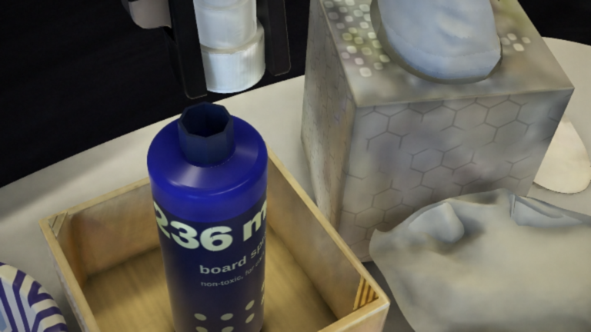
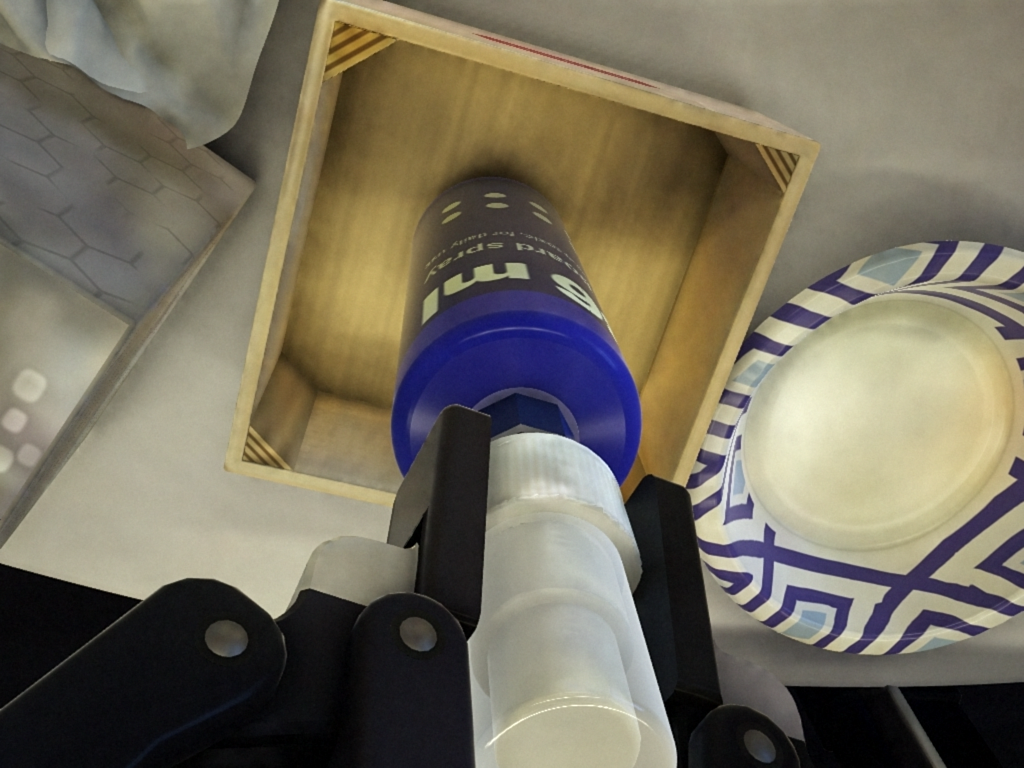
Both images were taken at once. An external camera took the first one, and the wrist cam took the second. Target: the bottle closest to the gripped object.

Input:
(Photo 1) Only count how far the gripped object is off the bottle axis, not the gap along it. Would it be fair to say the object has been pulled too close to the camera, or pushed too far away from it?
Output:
pulled
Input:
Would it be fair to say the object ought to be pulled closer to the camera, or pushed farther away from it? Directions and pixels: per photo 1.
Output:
pushed
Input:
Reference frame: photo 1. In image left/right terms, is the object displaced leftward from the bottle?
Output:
No
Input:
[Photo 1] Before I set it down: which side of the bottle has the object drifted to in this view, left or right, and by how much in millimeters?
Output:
Right, 9.0 millimeters
